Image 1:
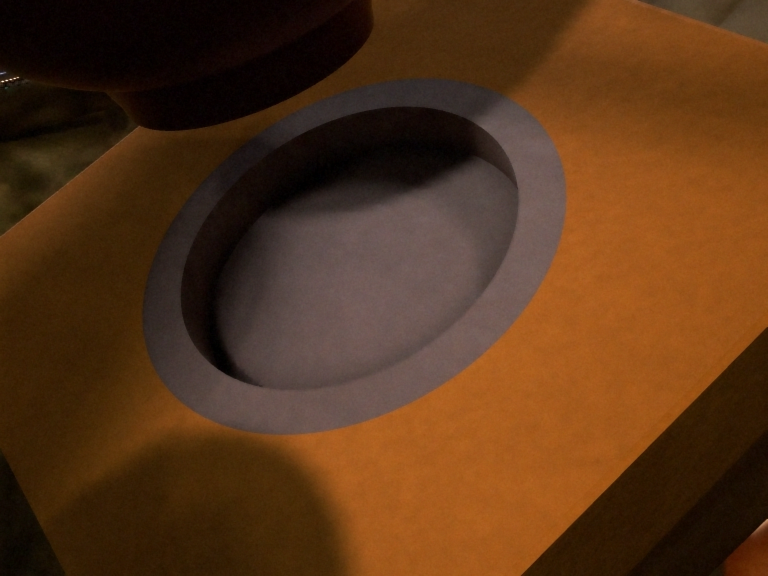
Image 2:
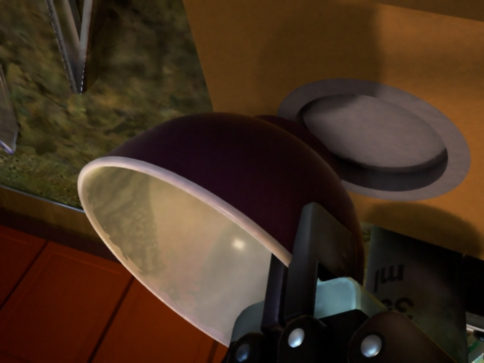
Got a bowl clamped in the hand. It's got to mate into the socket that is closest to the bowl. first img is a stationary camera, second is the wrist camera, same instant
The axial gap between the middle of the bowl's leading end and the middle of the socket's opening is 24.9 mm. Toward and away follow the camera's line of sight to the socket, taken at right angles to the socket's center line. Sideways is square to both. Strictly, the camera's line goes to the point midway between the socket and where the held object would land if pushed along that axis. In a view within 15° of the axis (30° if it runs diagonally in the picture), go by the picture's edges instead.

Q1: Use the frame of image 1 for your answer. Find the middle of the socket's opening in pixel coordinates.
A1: (341, 233)

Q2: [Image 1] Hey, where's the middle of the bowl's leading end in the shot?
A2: (249, 59)

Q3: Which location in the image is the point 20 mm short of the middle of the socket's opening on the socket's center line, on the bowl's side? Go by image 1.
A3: (297, 161)

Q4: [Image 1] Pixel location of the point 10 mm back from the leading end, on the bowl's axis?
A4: (228, 11)

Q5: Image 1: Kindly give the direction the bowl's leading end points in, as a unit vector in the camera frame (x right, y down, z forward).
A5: [0.30, 0.75, 0.59]

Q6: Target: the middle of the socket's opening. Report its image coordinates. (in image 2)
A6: (365, 147)

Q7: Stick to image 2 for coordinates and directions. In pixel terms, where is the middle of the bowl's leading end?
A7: (286, 163)

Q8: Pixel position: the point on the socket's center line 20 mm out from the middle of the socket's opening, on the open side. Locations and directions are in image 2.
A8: (352, 184)

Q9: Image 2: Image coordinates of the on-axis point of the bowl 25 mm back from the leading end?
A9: (256, 203)

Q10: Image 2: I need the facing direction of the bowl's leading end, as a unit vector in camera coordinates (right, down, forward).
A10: [0.53, -0.67, 0.51]

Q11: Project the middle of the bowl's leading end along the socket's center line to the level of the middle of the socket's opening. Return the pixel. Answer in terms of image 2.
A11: (306, 119)

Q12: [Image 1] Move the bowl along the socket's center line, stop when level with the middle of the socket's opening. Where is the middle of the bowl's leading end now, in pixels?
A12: (302, 148)

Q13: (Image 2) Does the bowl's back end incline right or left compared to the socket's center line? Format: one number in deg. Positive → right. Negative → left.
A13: -9

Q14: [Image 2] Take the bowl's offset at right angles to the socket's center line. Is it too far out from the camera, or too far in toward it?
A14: Too far in toward the camera, 4.3 mm.

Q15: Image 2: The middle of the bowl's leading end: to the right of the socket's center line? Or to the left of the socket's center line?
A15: Left

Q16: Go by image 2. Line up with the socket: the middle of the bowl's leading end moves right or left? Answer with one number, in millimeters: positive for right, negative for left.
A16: 29.5

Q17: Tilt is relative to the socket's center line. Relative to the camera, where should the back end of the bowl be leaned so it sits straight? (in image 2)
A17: Away from the camera

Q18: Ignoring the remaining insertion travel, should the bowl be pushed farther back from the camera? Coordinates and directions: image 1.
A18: No.

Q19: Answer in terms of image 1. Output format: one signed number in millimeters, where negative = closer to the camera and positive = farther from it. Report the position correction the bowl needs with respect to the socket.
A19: -29.8
